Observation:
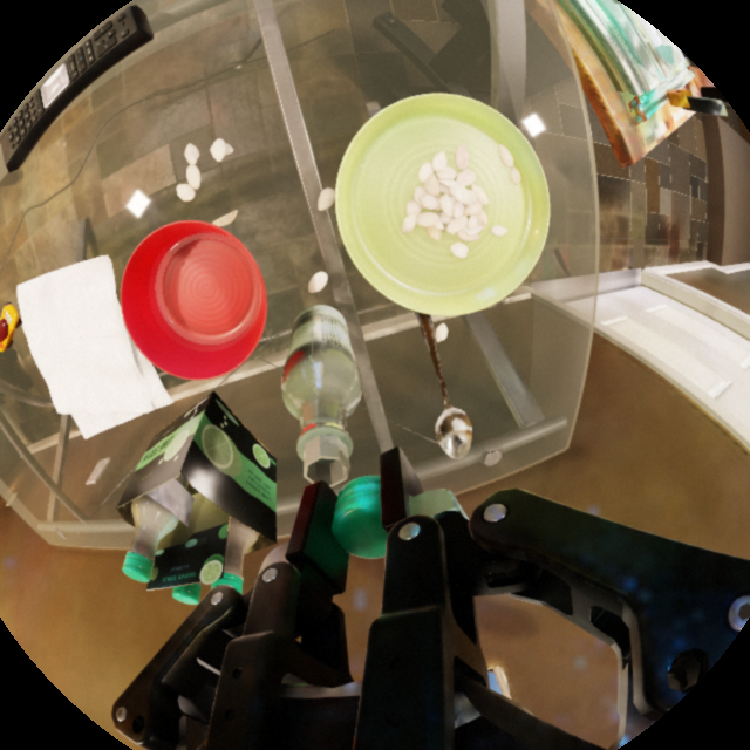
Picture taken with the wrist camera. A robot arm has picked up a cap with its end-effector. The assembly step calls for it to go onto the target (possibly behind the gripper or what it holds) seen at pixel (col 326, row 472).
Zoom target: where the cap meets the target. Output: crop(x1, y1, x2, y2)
crop(280, 400, 510, 630)
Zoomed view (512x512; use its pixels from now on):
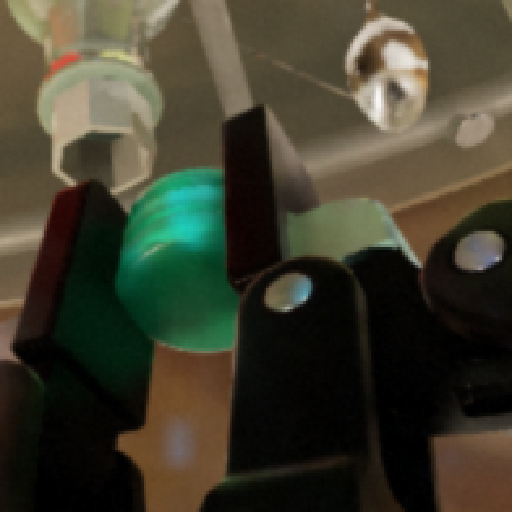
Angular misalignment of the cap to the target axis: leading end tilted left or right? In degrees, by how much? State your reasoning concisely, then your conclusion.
Leading end at (205, 232)
10 mm back along its center line: (204, 270)
If it were straight, that would be at (215, 282)
The difference has a component of 10.6 px left
At about 6.63 px/mm, that's 10.6 / 6.63 = 1.6 mm
Its rear end leans asin(1.6 / 10) = 9° that way, so its leading end points right
Final answer: 9° right
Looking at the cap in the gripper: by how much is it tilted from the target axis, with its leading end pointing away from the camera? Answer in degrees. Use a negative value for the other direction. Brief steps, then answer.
If it were straight, the cap would be seen about 55° from end-on
It's seen about 36° from end-on
Its rear end leans 55 - 36 = 19° toward the camera, so its leading end points away from the camera
Final answer: 19
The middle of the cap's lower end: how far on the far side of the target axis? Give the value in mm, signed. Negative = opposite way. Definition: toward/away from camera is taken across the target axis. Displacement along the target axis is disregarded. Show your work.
Leading end at (205, 232), target at (103, 161)
Gap along the axis ≈ 23.2 mm
Pushed straight on, it lands at (184, 133)
Its miss has a component of 18.1 px toward the camera
Scale that way ≈ 3.58 px/mm
Offset = 18.1 / 3.58 = 5.1 mm
Final answer: -5.1
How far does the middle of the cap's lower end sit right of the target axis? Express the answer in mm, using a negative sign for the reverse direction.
15.7
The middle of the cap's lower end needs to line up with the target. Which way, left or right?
Left
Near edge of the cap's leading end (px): (202, 166)
